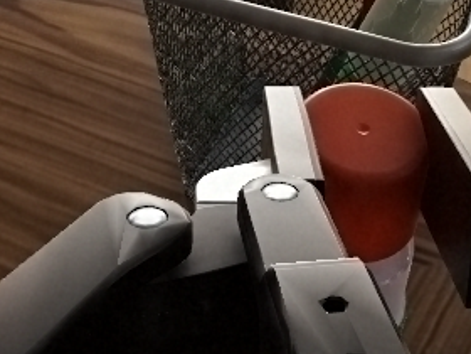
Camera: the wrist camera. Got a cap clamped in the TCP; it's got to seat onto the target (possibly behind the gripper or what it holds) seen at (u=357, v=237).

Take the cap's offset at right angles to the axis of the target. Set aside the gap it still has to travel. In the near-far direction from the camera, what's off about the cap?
It's too near the camera.
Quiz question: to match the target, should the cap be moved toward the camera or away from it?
Away from it
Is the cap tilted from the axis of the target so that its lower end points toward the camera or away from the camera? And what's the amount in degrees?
toward, 0.1°
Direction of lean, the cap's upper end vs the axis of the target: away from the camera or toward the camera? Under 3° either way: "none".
none
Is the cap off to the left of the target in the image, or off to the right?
It's off to the left.
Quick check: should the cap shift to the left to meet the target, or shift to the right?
It should shift to the right.
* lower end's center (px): [349, 206]
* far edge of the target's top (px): [365, 193]
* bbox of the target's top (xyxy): [301, 192, 414, 287]
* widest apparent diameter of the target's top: 115 px
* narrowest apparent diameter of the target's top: 92 px
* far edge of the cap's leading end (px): [359, 157]
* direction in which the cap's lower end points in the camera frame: [-0.04, 0.82, 0.56]
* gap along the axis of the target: 12.9 mm
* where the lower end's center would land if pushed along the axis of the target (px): [342, 247]
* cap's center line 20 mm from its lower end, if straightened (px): [362, 134]
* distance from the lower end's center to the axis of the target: 4.2 mm
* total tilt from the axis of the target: 0.1°
